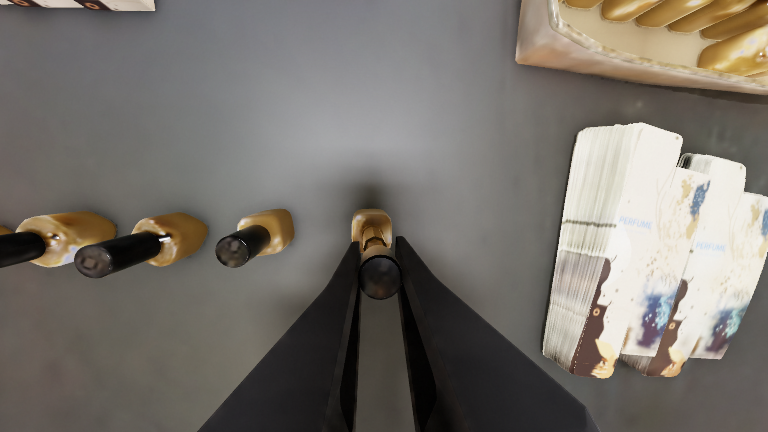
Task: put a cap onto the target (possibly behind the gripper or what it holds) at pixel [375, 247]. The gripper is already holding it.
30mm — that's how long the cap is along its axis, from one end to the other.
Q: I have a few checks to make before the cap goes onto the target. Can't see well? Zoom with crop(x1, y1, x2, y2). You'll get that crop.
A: crop(300, 200, 410, 310)
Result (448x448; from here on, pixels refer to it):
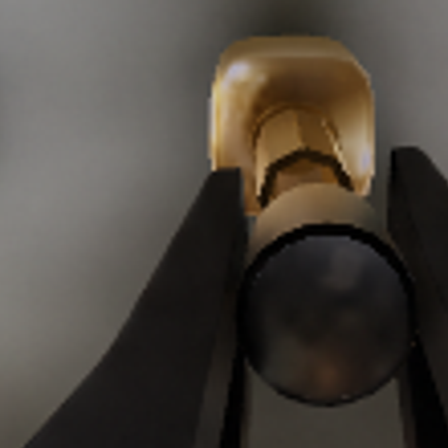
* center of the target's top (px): (305, 194)
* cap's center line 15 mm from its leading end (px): (322, 280)
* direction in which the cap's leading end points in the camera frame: [-0.05, -0.01, 1.00]
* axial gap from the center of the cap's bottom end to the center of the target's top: 11.2 mm
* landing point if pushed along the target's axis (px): (312, 222)
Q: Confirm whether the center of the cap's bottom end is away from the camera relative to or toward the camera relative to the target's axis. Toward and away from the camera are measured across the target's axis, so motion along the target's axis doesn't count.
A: away
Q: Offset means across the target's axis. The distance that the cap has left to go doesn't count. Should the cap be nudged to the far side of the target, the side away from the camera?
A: No
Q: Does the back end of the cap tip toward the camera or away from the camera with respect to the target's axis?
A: toward
